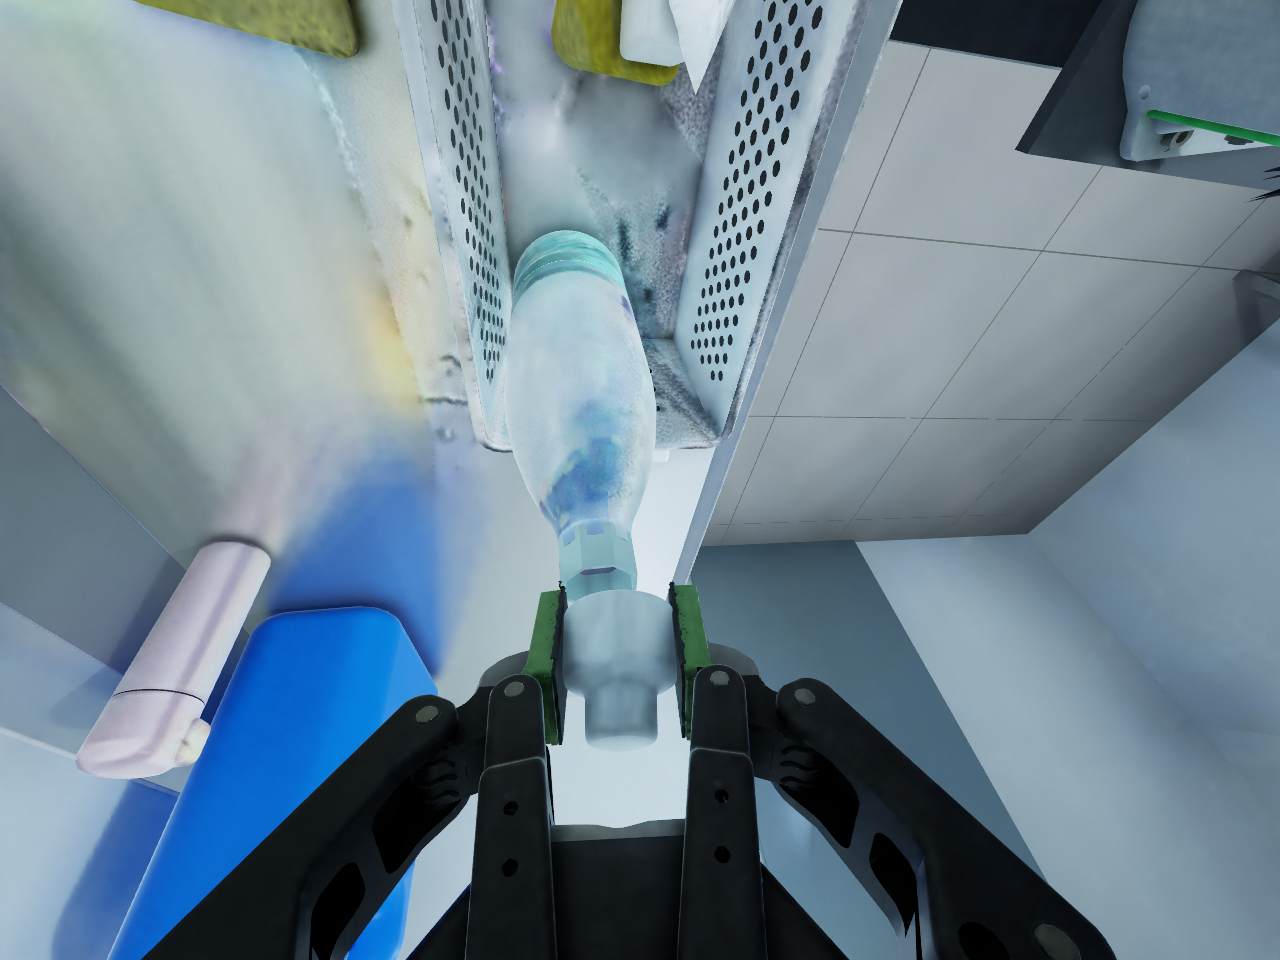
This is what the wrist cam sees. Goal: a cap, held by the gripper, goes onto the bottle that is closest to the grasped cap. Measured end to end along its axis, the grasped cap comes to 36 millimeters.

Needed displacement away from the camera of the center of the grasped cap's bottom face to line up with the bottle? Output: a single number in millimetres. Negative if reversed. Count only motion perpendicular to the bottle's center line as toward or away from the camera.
13.3

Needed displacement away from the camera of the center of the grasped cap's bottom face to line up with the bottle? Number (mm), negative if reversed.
13.3

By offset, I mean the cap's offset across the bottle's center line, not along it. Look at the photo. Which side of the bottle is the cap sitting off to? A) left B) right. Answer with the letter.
B

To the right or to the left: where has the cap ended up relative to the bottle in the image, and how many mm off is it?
To the right, 5.6 mm

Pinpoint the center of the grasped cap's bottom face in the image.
(619, 615)

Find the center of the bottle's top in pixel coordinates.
(599, 587)

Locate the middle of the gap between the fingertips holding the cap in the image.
(619, 610)

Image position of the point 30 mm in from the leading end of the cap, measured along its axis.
(621, 719)

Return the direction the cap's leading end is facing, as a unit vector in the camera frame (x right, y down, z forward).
[-0.04, -0.74, 0.67]

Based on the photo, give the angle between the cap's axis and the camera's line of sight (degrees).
64 deg

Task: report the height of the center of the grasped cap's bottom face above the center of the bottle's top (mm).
18.8 mm

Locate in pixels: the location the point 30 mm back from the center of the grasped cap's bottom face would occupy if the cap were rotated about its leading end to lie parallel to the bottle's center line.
(632, 717)

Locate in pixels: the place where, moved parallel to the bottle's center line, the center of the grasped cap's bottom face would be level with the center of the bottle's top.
(613, 564)
